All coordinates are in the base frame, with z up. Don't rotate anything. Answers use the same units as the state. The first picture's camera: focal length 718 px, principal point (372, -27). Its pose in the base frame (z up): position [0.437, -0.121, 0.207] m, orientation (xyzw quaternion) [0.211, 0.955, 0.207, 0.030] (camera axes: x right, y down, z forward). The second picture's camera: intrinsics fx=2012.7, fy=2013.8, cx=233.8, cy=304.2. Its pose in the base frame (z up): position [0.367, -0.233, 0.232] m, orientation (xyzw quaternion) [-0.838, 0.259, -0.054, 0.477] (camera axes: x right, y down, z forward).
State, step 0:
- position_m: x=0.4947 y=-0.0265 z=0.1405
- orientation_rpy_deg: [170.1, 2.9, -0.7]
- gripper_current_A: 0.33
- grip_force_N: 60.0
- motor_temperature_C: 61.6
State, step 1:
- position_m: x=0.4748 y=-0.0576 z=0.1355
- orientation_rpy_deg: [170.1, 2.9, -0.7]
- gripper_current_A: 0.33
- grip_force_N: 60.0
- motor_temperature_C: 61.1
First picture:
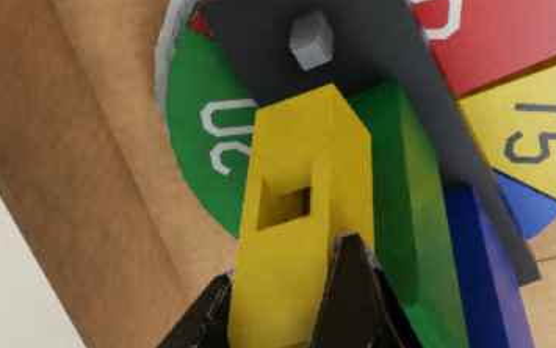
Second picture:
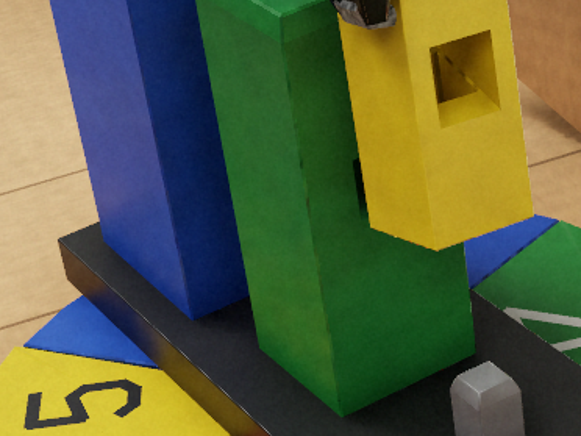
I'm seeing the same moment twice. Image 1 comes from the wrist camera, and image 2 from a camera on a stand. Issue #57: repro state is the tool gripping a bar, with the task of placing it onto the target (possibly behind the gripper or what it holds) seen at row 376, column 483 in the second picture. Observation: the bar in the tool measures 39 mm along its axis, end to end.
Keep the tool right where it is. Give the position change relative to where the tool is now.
x=0.0000 y=0.0000 z=0.0000

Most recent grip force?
60.0 N
